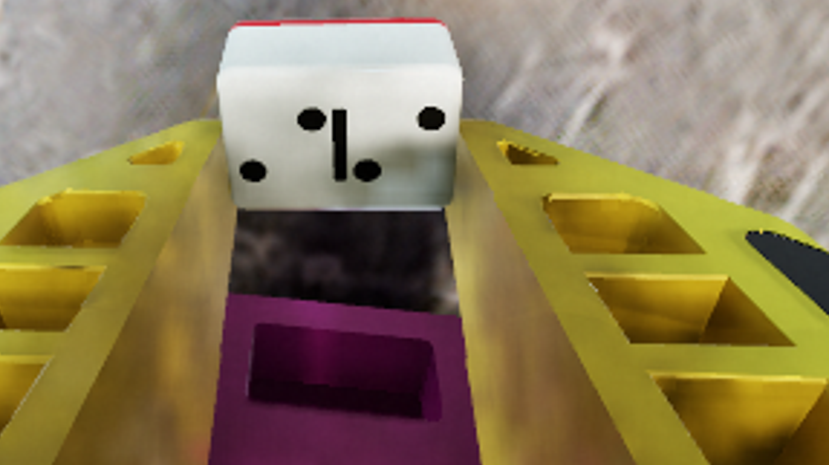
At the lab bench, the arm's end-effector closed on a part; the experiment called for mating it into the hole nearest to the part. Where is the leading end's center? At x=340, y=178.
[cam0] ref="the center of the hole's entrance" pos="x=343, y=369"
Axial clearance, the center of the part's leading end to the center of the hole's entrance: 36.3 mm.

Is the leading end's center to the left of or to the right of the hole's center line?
left

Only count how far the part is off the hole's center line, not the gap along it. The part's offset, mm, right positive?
-4.2 mm

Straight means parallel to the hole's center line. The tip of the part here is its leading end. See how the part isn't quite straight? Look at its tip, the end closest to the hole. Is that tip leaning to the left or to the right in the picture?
Right

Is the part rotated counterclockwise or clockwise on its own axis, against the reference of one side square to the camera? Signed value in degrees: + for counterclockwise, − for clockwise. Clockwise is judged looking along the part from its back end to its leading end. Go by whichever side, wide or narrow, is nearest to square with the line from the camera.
0

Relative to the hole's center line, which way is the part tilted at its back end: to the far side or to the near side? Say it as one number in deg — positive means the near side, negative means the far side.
4

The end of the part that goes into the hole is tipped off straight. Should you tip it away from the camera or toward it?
toward
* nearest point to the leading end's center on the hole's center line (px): x=371, y=182
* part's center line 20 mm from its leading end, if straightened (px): x=356, y=50
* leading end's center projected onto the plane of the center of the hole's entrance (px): x=316, y=365
